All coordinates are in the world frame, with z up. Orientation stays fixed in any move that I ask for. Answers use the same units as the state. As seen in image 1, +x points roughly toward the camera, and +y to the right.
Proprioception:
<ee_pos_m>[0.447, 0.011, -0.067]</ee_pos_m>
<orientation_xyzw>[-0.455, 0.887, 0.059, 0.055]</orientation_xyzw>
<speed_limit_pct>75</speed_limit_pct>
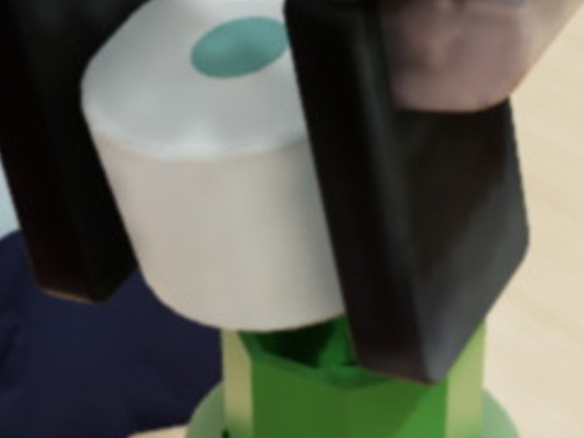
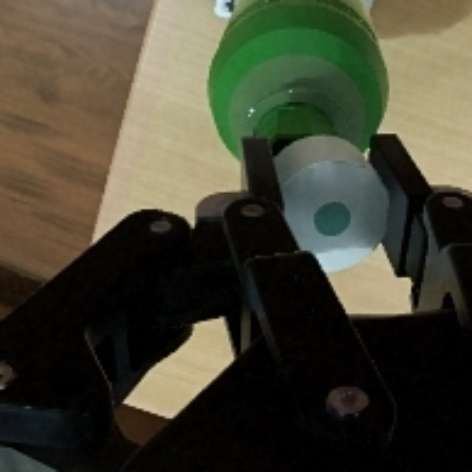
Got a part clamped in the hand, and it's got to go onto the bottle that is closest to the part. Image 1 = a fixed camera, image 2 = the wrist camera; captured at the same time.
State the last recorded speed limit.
75%

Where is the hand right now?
[0.447, 0.011, -0.067]
